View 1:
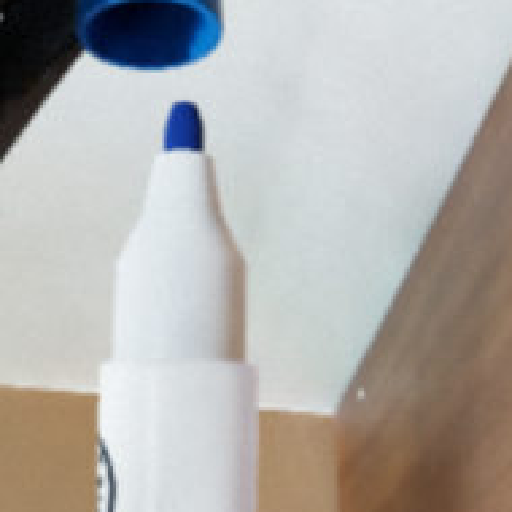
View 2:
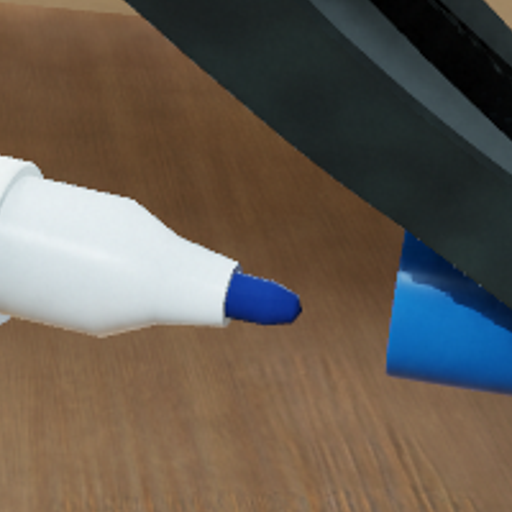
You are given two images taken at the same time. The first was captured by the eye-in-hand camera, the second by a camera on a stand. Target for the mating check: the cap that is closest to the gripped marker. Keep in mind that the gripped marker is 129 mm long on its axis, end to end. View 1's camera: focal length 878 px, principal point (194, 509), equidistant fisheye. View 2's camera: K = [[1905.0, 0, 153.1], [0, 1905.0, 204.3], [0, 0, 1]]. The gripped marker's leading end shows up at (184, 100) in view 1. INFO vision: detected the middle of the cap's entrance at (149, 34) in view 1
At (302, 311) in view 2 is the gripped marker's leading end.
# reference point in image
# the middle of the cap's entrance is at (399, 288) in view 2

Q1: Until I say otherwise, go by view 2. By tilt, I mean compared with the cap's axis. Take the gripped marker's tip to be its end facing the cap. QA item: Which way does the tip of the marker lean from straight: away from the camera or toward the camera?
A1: The tip leans 6° toward the camera.

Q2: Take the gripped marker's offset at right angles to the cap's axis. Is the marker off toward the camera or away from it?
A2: away

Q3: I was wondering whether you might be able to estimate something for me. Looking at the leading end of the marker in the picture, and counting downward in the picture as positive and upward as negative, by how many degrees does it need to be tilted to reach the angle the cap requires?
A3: -4°
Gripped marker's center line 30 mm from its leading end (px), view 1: (178, 390)
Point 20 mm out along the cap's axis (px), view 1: (148, 204)
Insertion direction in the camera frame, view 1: [-0.01, -1.00, 0.04]
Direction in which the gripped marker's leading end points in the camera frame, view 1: [0.02, -1.00, -0.08]
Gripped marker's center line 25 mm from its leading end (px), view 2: (40, 250)
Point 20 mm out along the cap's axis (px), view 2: (173, 253)
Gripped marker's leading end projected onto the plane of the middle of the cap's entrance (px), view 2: (394, 325)
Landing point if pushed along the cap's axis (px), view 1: (184, 35)

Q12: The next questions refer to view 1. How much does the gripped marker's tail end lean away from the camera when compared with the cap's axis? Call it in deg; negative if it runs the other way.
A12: 7

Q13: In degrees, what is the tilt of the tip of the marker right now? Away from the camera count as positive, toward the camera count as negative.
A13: -7°

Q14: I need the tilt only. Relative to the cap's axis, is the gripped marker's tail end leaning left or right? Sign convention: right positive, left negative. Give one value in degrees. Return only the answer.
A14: -1
